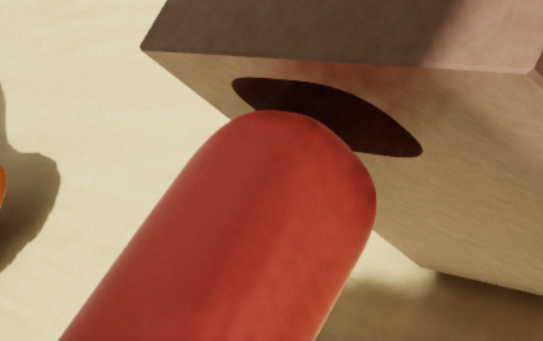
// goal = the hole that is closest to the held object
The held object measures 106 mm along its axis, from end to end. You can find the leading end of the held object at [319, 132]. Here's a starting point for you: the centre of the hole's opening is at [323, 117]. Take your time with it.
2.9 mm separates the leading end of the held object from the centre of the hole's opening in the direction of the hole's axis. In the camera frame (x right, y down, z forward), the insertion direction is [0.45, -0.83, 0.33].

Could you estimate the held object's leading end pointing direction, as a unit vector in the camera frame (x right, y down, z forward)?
[0.52, -0.77, 0.36]
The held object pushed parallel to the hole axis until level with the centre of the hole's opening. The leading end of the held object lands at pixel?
[328, 115]
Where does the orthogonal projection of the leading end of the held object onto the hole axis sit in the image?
[314, 133]
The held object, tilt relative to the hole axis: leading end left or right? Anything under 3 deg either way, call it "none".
right
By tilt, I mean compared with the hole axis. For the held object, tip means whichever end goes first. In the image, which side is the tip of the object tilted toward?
Right
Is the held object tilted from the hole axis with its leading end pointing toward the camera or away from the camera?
away
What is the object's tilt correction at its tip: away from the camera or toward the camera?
The tip needs 2° toward the camera.
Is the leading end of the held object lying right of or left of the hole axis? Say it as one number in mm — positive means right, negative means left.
+0.6
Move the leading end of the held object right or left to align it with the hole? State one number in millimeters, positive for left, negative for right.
+0.6
